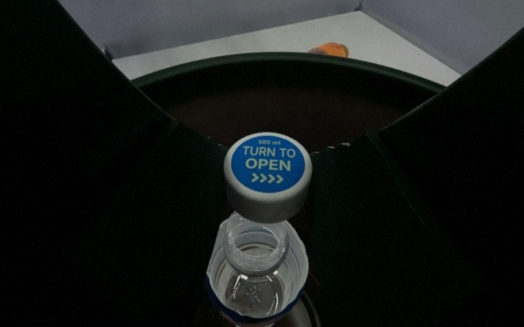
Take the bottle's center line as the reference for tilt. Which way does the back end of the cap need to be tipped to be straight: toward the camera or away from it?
The back end needs to be tipped toward the camera.
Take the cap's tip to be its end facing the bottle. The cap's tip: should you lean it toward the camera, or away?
away
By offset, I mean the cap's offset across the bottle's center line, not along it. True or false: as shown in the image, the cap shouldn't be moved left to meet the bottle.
False
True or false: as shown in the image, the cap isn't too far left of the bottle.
True
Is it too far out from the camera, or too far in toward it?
Too far out from the camera, 10.2 mm.
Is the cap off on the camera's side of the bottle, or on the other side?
the other side
